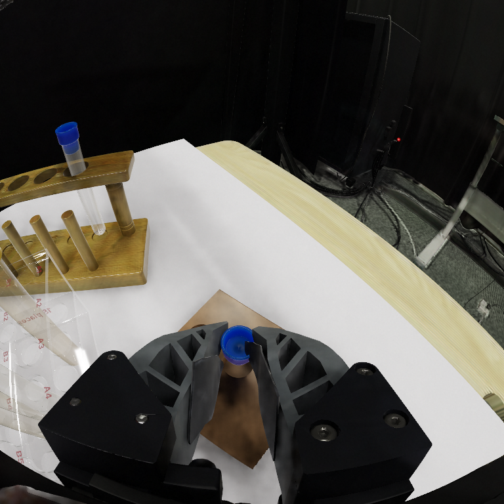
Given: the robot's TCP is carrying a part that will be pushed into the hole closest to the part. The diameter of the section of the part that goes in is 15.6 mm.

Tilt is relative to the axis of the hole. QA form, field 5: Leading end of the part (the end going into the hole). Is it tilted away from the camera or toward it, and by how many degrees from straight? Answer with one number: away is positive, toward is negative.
4°
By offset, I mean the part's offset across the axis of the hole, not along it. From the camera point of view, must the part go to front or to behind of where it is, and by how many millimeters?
To behind, 1.0 mm
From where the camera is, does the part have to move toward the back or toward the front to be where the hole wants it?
back
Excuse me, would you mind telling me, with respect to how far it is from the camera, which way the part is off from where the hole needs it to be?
Too near the camera
